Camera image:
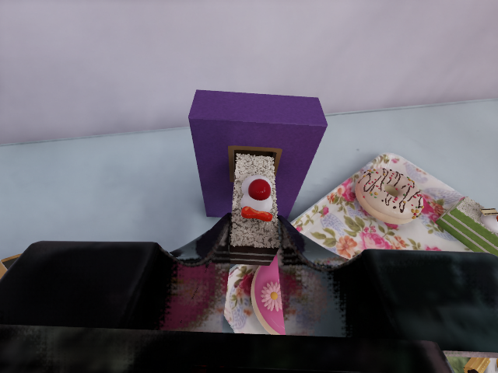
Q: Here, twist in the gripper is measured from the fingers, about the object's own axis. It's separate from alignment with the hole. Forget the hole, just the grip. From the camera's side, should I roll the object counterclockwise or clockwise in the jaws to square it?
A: counterclockwise

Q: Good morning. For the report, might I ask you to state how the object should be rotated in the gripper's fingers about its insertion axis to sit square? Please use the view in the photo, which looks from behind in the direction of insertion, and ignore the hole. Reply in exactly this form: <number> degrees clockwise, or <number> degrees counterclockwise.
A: 7 degrees counterclockwise
